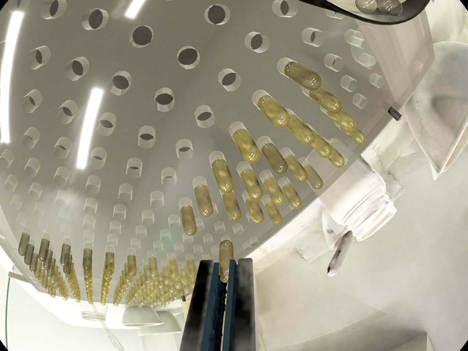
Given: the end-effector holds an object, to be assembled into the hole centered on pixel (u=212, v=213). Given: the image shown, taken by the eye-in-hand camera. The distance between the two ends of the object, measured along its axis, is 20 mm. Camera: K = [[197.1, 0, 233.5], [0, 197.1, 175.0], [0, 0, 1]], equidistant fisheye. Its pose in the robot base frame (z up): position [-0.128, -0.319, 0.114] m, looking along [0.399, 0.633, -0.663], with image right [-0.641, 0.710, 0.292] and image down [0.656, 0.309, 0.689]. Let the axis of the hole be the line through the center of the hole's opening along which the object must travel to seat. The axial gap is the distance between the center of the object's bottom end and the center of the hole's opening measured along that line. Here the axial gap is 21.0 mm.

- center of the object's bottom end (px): x=226, y=240
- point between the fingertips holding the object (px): x=229, y=272
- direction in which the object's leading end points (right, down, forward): [-0.02, -0.71, 0.71]
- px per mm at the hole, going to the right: 1.9
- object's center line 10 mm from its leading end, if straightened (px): x=232, y=260
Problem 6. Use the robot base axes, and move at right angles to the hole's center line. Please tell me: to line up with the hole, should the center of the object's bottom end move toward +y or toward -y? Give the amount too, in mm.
4 mm +y
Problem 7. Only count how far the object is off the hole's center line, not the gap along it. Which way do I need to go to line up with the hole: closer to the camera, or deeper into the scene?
Deeper into the scene.
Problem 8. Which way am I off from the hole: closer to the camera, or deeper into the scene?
Closer to the camera.
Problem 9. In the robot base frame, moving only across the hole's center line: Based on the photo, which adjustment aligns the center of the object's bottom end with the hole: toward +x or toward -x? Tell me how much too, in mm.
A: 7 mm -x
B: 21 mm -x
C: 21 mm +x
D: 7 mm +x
D
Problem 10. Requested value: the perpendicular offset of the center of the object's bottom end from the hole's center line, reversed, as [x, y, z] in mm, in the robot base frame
[7.5, 3.9, 0.0]
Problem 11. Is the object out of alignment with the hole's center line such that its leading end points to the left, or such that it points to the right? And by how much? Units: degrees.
16° right
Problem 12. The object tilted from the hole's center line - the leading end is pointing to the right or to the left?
right
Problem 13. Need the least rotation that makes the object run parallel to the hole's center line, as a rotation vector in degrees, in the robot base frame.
[-13, -10, 0]
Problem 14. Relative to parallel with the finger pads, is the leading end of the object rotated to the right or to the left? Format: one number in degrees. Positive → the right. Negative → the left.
-2
